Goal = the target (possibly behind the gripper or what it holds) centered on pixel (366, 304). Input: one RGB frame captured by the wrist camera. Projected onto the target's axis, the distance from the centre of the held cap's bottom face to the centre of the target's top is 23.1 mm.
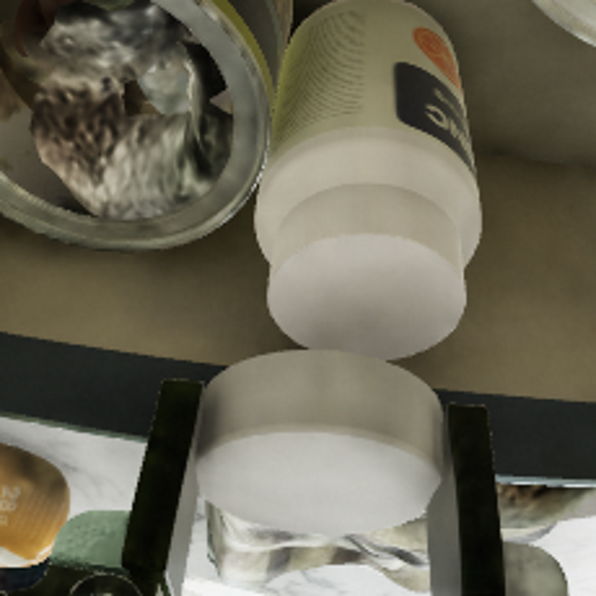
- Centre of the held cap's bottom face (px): (320, 418)
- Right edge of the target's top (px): (465, 309)
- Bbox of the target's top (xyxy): [268, 234, 466, 362]
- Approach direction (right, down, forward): [0.08, -0.73, 0.68]
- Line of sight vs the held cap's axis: 60°
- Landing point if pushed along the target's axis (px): (327, 325)
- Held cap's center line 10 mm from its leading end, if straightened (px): (317, 464)

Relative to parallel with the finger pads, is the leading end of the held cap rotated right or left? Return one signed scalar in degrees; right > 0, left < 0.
0

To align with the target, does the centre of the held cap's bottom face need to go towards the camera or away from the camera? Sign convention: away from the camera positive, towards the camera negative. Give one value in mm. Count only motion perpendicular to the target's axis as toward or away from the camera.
-7.5

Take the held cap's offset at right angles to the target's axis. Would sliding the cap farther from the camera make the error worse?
Yes

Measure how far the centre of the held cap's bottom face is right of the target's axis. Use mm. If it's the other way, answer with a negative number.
-7.9

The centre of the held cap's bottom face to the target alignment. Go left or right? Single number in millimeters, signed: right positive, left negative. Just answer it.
7.9
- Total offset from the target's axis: 10.9 mm
